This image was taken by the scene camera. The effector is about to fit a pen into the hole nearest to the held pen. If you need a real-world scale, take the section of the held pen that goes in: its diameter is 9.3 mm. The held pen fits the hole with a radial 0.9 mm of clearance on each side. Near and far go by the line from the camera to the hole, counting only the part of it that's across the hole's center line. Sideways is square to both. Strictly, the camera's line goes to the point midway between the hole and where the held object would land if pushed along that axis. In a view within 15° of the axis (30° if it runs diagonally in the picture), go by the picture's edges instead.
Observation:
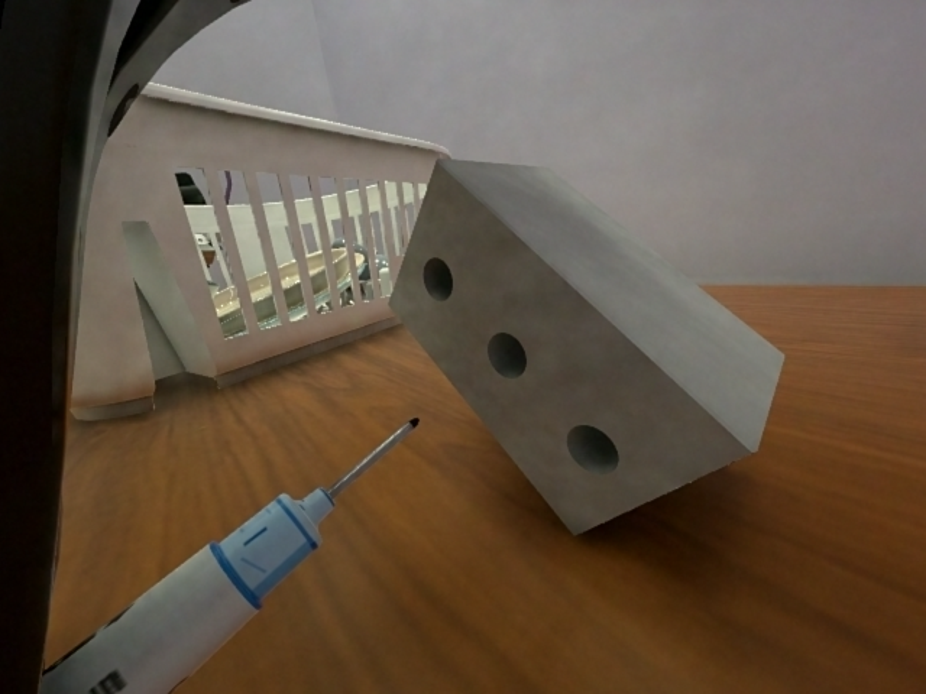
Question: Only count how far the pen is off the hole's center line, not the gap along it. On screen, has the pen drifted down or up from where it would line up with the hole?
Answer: Down
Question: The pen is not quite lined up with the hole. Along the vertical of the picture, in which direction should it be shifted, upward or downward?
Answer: Upward
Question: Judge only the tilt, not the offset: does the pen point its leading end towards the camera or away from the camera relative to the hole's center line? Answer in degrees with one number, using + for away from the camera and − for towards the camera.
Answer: -6
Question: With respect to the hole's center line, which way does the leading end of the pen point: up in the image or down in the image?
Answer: up
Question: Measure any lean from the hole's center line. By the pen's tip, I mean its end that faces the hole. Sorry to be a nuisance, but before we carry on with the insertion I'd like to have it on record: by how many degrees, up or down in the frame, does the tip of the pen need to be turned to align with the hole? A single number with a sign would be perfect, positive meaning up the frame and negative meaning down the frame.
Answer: -11°
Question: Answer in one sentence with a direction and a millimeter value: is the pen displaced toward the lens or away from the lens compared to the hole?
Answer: It is displaced 2.5 mm away from the lens.
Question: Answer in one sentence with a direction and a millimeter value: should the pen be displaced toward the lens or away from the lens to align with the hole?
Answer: It should be displaced 2.5 mm toward the lens.
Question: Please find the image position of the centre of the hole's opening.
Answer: (506, 355)
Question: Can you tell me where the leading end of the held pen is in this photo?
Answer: (417, 419)
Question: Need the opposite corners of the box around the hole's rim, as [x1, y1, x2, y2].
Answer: [487, 332, 526, 378]
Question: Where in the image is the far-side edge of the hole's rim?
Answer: (491, 364)
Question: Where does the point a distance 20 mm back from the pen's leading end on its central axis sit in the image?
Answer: (323, 500)
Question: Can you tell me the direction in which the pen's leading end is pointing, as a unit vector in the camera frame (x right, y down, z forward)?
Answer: [0.64, -0.49, 0.60]
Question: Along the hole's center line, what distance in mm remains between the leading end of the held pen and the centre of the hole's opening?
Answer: 26.5 mm
